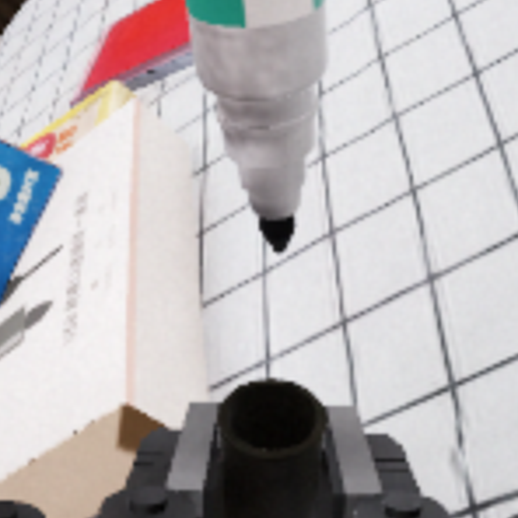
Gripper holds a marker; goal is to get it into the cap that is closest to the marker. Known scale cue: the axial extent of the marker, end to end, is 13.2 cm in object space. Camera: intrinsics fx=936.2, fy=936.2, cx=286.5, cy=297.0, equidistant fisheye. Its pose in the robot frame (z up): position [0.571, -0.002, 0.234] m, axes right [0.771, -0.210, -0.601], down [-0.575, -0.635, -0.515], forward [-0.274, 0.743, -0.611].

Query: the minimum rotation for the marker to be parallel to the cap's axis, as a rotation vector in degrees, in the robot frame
[0, 6, 0]

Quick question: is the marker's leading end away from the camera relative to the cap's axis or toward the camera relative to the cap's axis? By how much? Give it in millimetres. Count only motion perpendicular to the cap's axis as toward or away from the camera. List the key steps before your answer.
Leading end at [280, 251], cap at [272, 415]
Gap along the axis ≈ 22.8 mm
Pushed straight in, it lands at [275, 371]
Its miss has a component of 43.8 px away from the camera
Scale that way ≈ 4.86 px/mm
Offset = 43.8 / 4.86 = 9.0 mm
Answer: Away, 9.0 mm

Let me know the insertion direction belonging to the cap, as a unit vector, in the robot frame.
[-0.64, 0.00, -0.77]

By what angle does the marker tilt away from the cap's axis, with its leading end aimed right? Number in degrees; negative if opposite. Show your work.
Leading end at [280, 251]
30 mm back along its center line: [261, 52]
If it were straight, that would be at [288, 49]
The difference has a component of 26.6 px left
At about 8.55 px/mm, that's 26.6 / 8.55 = 3.1 mm
Its rear end leans asin(3.1 / 30) = 6° that way, so its leading end points right
Answer: +6

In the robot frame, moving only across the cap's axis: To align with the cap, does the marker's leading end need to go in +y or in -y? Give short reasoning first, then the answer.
Move right ≈ -0.3 mm, along [0.75, -0.23, -0.63]
Move away from the camera ≈ -9.0 mm, along [0.17, 0.97, -0.15]
y: -0.3 × -0.23 + -9.0 × 0.97 = -8.7 mm
Answer: -y
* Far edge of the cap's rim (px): [273, 383]
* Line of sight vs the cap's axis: 43 degrees
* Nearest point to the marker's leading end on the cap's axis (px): [276, 294]
